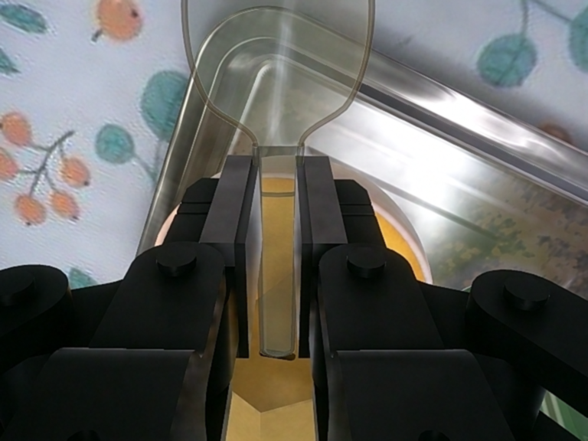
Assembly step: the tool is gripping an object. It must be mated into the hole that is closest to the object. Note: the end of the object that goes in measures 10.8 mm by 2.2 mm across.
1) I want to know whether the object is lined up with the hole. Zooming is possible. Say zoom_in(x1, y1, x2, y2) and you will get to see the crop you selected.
zoom_in(170, 170, 370, 370)
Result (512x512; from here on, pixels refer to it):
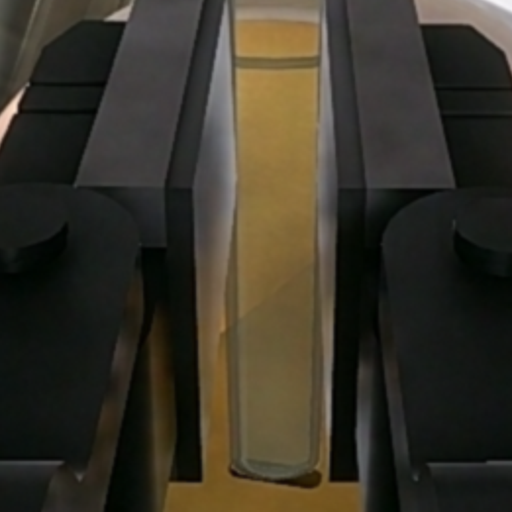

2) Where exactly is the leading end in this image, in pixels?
[275, 476]

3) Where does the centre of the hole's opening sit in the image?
[274, 472]

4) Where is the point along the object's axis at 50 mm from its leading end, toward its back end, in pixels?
[275, 228]

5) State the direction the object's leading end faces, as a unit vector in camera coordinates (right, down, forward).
[-0.03, 0.66, 0.75]

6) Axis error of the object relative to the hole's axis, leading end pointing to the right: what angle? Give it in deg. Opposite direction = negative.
0.5

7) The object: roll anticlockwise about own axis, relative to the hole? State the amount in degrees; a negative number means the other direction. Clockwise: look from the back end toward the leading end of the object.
12.6

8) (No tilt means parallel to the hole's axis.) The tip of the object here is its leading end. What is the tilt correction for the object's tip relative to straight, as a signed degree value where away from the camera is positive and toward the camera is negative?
-17.7°

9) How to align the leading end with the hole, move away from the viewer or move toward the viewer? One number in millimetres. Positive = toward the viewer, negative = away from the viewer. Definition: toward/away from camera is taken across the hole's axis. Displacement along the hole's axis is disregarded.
-7

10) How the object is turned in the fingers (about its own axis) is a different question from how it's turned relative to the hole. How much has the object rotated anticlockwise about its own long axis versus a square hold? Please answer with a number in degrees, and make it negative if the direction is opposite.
1.7
